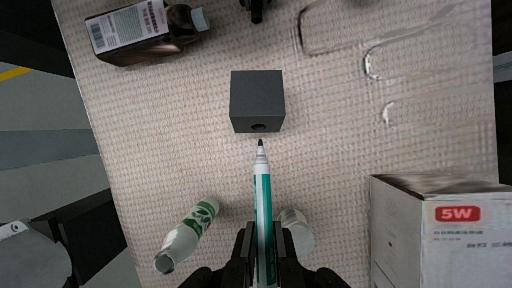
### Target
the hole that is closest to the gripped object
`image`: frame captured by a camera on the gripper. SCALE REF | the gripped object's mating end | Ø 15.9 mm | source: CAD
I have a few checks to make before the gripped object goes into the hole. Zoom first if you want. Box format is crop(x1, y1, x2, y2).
crop(220, 100, 320, 200)
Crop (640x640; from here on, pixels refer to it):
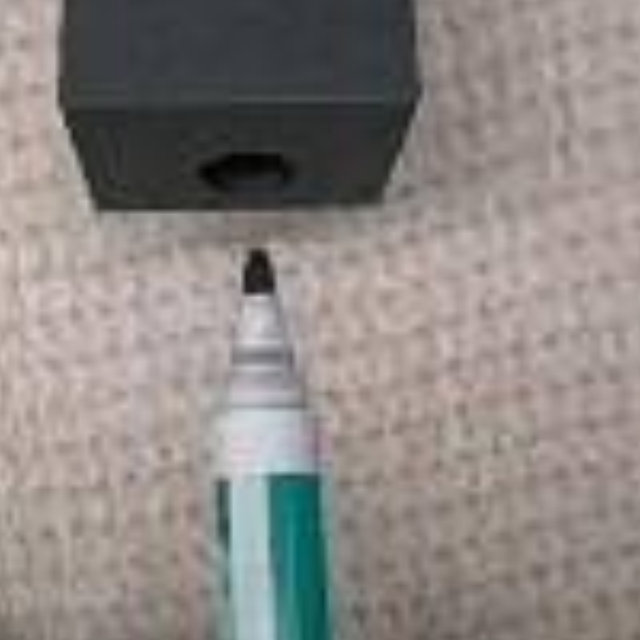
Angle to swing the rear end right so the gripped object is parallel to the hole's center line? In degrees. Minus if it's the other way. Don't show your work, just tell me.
-1.0
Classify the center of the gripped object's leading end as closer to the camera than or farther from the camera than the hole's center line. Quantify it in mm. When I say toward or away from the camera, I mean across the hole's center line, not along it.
Can't tell exactly from this view: probably between 14.0 mm closer and 3.0 mm closer. I'd look again from closer, or from another side.
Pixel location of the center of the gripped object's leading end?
[257, 248]
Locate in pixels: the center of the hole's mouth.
[247, 173]
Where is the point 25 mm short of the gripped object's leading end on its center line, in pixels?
[264, 405]
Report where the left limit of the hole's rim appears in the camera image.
[199, 175]
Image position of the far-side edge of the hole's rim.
[248, 193]
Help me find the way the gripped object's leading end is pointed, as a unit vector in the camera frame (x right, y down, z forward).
[-0.04, -0.96, 0.29]
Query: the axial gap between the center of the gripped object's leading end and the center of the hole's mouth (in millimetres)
16.0
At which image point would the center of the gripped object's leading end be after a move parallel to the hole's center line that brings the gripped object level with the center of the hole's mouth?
[254, 156]
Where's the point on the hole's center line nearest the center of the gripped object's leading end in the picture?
[250, 262]
